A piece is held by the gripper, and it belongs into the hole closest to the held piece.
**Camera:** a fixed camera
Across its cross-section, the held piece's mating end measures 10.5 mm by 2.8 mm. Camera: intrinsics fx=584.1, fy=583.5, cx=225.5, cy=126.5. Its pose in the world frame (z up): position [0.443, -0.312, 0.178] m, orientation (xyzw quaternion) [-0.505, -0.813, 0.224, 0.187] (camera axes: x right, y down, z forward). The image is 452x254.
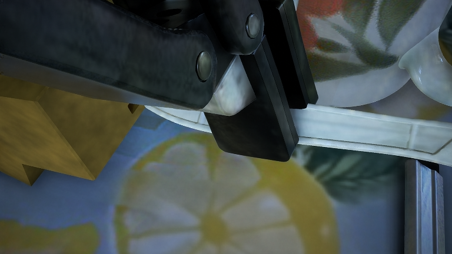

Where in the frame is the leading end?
[146, 102]

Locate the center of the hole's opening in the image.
[139, 96]

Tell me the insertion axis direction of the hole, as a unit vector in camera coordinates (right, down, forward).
[-0.86, -0.13, 0.50]

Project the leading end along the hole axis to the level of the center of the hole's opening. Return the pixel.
[140, 102]

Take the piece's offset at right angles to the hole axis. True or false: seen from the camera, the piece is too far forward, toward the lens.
False

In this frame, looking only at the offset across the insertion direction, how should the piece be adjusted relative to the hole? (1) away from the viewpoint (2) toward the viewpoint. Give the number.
2

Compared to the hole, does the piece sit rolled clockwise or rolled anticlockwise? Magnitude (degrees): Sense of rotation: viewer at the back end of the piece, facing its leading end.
Anticlockwise, 24.8 degrees

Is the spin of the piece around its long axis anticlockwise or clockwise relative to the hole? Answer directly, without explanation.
Anticlockwise

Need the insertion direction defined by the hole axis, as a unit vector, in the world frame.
[0.00, -0.91, -0.41]

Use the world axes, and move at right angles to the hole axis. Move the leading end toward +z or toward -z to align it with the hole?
+z

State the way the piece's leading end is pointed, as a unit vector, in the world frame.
[-0.01, -0.91, -0.41]

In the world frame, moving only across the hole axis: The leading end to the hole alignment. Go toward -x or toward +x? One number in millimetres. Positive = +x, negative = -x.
-0.5

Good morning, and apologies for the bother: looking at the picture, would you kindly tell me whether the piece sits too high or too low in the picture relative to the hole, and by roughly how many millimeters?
Too low, by 1.5 mm

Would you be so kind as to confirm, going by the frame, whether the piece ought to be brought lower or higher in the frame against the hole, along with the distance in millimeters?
Higher, 1.5 mm

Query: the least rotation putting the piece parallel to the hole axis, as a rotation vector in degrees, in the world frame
[0, 0, 0]
